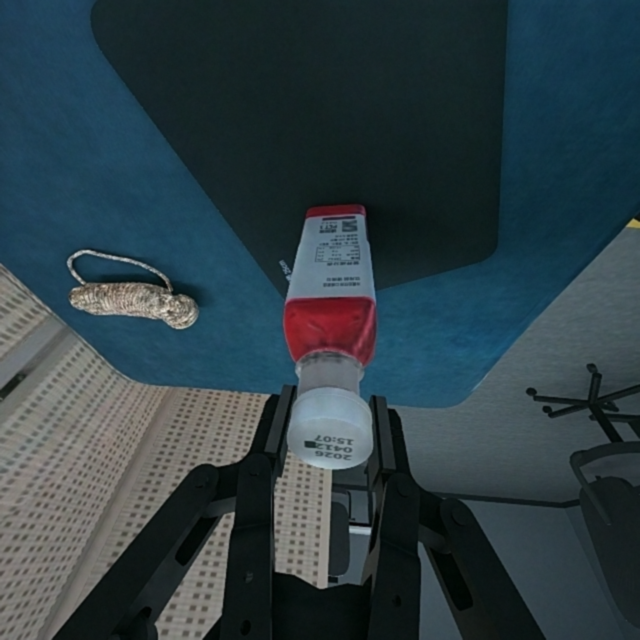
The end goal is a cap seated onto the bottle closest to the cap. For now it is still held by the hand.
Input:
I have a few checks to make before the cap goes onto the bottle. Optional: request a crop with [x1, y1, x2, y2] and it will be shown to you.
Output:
[270, 330, 420, 480]
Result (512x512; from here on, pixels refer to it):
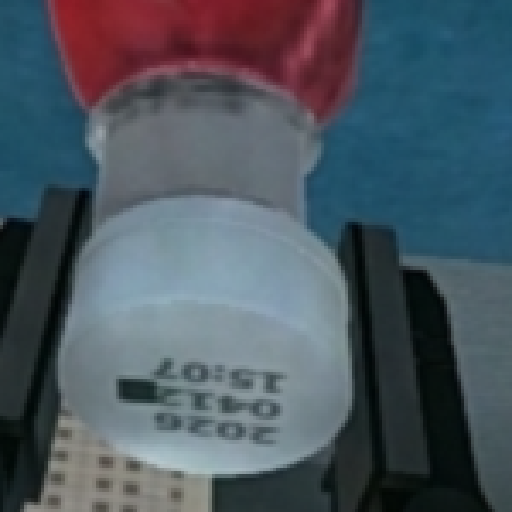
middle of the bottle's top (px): [198, 238]
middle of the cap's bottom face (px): [209, 290]
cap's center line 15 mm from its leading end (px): [202, 385]
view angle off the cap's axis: 53°
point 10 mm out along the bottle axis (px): [194, 301]
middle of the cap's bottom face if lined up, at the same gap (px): [194, 296]
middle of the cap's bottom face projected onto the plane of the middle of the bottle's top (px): [212, 232]
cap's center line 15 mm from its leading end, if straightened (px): [204, 398]

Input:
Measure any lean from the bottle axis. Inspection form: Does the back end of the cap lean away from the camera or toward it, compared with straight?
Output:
The back end leans 15° toward the camera.

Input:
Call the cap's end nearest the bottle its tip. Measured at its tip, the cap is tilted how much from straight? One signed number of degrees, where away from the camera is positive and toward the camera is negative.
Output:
+15°

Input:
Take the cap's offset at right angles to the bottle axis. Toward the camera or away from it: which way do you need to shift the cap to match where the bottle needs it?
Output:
Away

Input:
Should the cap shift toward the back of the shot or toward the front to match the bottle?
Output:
Toward the back

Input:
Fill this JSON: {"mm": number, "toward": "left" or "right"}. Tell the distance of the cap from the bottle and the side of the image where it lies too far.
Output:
{"mm": 2.1, "toward": "right"}
